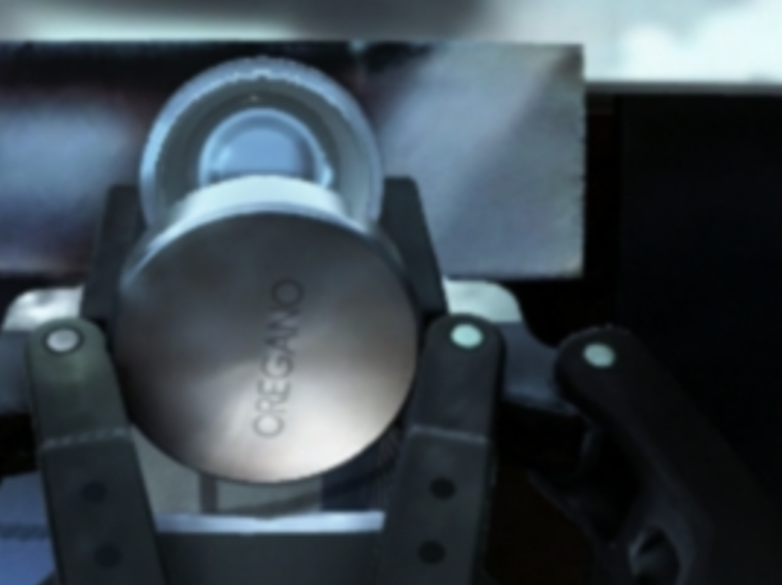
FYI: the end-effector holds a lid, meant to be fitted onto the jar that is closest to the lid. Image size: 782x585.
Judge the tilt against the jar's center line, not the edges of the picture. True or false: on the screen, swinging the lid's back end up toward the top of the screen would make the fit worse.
False
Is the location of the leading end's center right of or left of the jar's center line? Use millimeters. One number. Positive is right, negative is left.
0.4
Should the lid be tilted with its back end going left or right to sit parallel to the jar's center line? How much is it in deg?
left, 0.8°
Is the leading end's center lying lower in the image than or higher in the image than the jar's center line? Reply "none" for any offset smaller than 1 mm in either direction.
lower
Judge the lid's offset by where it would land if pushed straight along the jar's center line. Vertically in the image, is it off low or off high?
Low
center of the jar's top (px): x=261, y=185
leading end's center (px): x=264, y=316
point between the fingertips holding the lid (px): x=261, y=213
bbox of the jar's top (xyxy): [139, 62, 383, 305]
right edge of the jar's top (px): x=384, y=184
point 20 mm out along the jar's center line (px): x=262, y=192
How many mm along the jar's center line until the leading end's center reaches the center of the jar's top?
Can't tell exactly from nearly end-on: roughly 0 to 15 mm. A look from the side would settle it.
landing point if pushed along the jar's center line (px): x=263, y=307
